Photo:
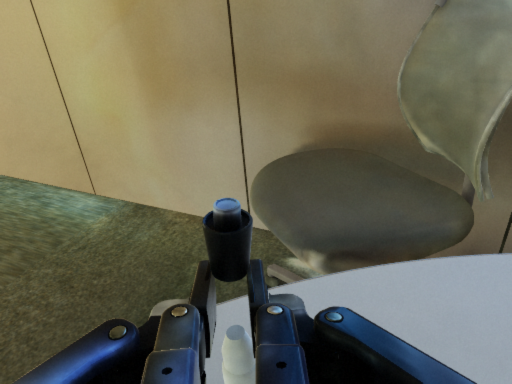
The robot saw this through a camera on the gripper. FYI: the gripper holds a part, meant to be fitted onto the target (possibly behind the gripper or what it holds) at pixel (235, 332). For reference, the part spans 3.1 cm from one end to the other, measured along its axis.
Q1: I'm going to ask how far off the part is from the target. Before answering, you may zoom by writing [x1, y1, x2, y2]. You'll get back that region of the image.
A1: [140, 194, 330, 384]
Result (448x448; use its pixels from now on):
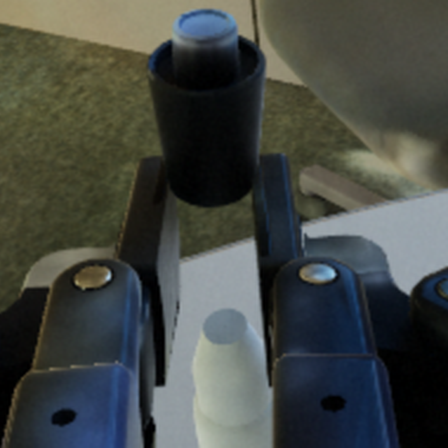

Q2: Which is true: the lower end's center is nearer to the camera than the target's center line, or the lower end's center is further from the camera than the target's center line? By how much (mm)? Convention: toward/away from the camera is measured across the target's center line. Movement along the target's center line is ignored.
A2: 7.1 mm further

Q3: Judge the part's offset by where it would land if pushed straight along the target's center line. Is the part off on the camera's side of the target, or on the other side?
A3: the other side

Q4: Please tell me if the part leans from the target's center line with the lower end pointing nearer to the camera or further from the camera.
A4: nearer

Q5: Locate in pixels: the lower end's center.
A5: (212, 178)

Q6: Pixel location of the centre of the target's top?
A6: (225, 326)

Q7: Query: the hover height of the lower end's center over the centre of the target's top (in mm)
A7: 28.7

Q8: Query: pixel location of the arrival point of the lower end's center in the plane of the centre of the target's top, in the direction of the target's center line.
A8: (229, 294)
